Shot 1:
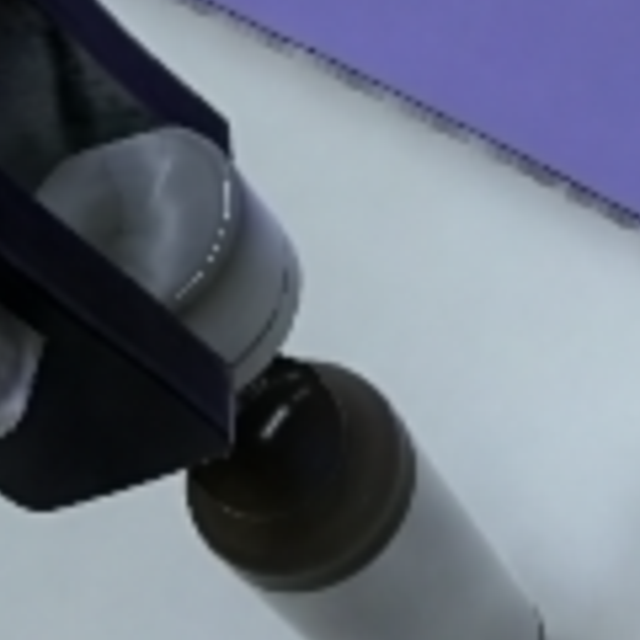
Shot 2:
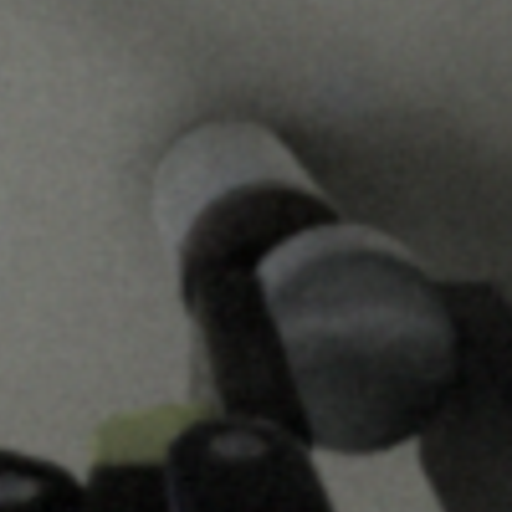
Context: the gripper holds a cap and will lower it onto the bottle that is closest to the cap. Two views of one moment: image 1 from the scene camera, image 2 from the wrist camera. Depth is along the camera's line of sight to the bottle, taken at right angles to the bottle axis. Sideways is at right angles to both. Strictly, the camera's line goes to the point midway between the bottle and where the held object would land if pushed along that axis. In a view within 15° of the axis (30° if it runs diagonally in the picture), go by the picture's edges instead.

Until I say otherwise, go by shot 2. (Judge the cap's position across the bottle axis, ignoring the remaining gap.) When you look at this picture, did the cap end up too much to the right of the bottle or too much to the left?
right
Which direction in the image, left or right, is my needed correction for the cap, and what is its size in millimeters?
Left, 4 mm
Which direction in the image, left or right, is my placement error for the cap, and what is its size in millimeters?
Right, 4 mm
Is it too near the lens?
Yes
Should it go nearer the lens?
No
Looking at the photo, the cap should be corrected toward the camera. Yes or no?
No
